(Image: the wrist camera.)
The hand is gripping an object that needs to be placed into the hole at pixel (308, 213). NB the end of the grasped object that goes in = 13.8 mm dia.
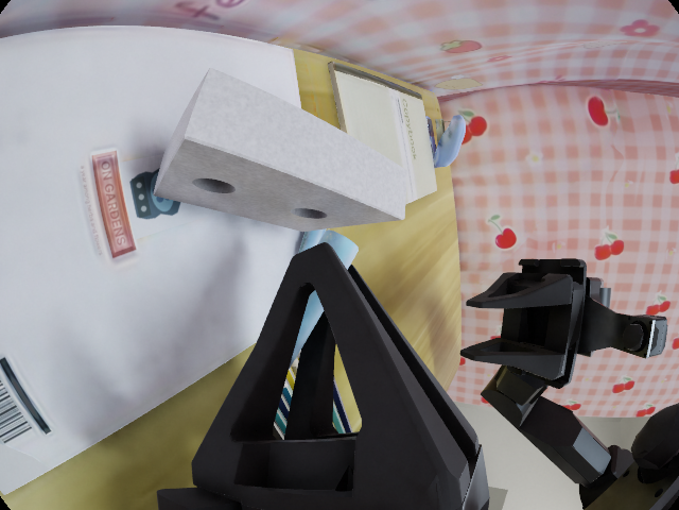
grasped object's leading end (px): (342, 239)
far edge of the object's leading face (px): (340, 243)
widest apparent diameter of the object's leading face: 38 px
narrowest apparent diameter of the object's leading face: 8 px
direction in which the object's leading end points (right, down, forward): [0.50, -0.85, 0.16]
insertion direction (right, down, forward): [0.11, -0.99, 0.11]
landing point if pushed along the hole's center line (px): (345, 212)
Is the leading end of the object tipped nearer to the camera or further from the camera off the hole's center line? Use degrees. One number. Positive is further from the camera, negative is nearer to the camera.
2
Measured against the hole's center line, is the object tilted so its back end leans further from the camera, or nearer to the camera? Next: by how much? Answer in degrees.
nearer, 2 degrees
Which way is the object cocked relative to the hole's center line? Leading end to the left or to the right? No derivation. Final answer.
right
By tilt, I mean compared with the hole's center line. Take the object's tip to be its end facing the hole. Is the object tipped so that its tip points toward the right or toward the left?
Its tip points toward the right.
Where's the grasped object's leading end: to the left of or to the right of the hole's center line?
right
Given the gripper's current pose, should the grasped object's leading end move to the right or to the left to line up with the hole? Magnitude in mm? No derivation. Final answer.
left, 14 mm
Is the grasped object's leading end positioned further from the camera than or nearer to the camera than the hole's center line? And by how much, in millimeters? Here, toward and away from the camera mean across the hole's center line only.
nearer, 9 mm
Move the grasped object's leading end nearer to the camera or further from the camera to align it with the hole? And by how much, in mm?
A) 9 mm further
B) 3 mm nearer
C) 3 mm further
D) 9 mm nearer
A
